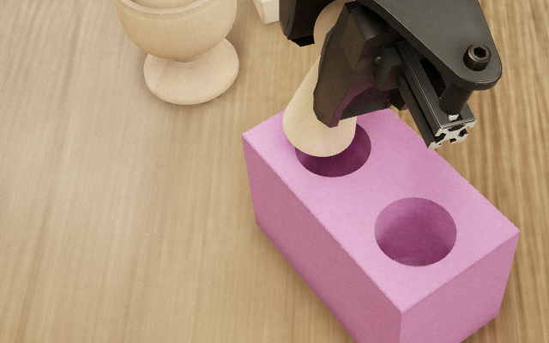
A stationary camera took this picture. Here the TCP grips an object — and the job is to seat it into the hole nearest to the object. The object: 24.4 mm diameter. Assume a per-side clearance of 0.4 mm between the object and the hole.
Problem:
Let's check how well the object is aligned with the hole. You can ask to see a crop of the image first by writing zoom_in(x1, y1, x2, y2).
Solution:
zoom_in(260, 60, 420, 220)
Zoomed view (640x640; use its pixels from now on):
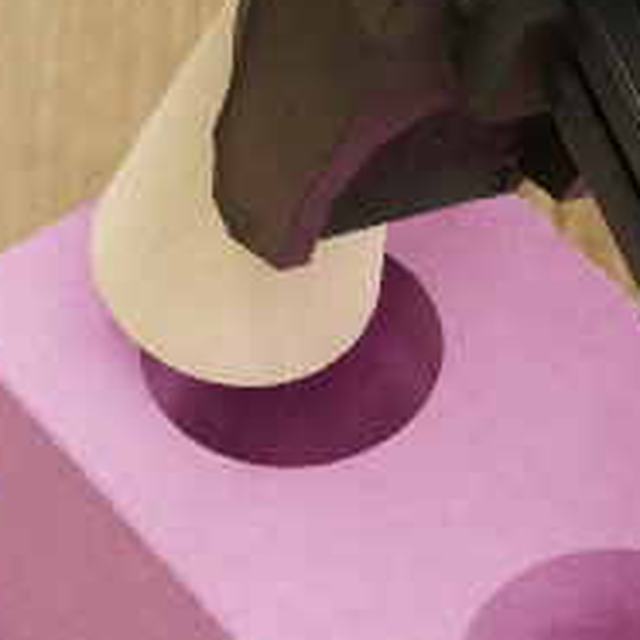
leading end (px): (235, 259)
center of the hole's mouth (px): (291, 345)
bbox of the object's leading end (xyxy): [91, 135, 378, 387]
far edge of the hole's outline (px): (285, 228)
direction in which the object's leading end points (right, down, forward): [-0.13, 0.47, 0.87]
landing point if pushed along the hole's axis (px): (237, 292)
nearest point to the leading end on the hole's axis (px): (290, 312)

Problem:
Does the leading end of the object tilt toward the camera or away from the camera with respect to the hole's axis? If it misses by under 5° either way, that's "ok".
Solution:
away

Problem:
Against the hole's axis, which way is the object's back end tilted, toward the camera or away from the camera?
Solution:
toward

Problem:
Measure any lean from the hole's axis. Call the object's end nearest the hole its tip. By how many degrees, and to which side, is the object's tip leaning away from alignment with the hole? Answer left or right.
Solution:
12 degrees, left

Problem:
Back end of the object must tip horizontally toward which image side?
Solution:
Left

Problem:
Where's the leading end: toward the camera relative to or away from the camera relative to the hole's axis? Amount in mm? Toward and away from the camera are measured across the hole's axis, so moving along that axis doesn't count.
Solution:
away, 6 mm
